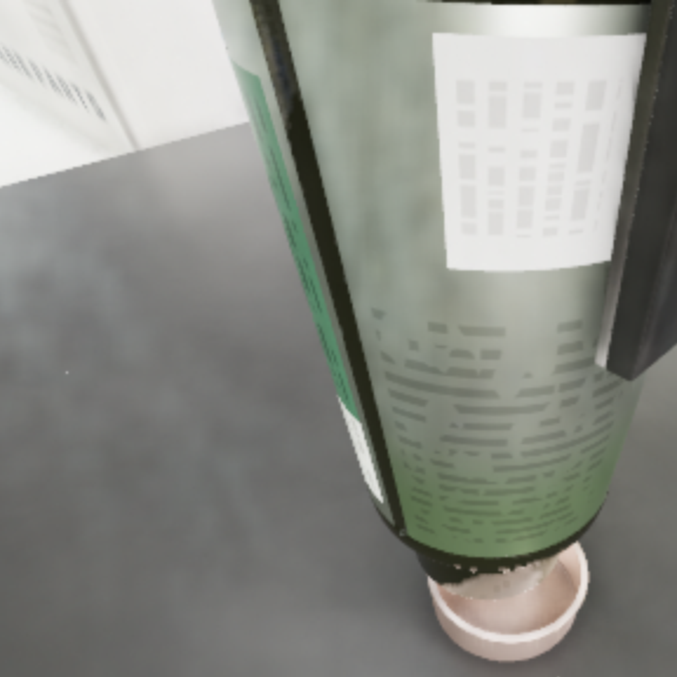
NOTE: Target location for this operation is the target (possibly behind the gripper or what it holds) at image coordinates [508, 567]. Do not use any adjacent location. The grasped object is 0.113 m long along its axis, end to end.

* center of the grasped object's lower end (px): (488, 537)
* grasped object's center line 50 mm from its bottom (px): (489, 400)
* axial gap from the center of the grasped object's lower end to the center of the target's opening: 0.0067 m
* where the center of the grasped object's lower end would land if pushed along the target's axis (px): (487, 549)

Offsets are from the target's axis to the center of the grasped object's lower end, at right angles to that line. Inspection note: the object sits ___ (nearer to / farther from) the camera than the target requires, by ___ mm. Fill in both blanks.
Farther from, 7.0 mm

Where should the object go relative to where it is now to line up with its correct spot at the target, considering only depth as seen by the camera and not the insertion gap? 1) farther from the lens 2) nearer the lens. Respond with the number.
2

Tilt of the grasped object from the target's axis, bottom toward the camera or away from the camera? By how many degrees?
toward, 1 deg

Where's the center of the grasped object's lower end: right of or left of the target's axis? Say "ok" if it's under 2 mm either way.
left

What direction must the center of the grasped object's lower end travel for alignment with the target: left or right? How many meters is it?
right, 0.0073 m
